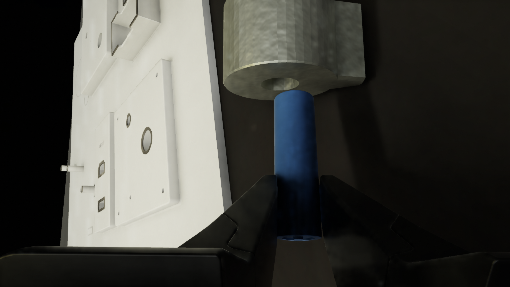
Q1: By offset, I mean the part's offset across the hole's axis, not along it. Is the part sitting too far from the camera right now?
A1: No

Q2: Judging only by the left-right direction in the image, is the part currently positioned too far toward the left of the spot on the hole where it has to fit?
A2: No

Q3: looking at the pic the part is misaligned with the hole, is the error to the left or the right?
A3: to the right

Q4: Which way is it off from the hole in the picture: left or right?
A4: Right

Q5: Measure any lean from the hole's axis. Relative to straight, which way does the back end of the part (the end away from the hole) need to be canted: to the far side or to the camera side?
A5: Far side

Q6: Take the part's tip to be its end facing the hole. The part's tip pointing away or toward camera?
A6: away
